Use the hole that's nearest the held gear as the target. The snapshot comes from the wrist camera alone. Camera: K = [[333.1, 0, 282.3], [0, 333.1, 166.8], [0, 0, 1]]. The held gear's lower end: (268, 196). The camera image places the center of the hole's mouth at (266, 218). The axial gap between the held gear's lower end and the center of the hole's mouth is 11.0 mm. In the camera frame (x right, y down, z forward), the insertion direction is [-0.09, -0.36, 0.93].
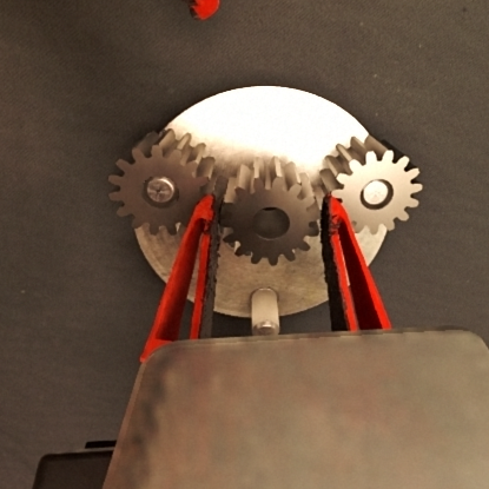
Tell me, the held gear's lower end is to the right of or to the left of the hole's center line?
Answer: Right

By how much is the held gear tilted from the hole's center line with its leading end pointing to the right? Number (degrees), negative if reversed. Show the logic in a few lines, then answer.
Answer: Leading end at (268, 196)
20 mm back along its center line: (270, 217)
If it were straight, that would be at (271, 217)
The difference has a component of 1.0 px to the left
At about 2.34 px/mm, that's 1.0 / 2.34 = 0.4 mm
Its back end leans asin(0.4 / 20) = 1° that way, so its leading end points to the right
Answer: 1

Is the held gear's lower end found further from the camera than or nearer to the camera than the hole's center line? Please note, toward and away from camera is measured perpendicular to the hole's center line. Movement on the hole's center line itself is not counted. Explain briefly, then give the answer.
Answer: Leading end at (268, 196), hole at (266, 218)
Gap along the axis ≈ 11.0 mm
Pushed straight in, it lands at (267, 187)
Its miss has a component of 30.8 px nearer to the camera
Scale that way ≈ 1.71 px/mm
Offset = 30.8 / 1.71 = 18.0 mm
Answer: Nearer
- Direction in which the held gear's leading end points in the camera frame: [-0.07, -0.36, 0.93]
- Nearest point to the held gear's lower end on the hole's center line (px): (267, 229)
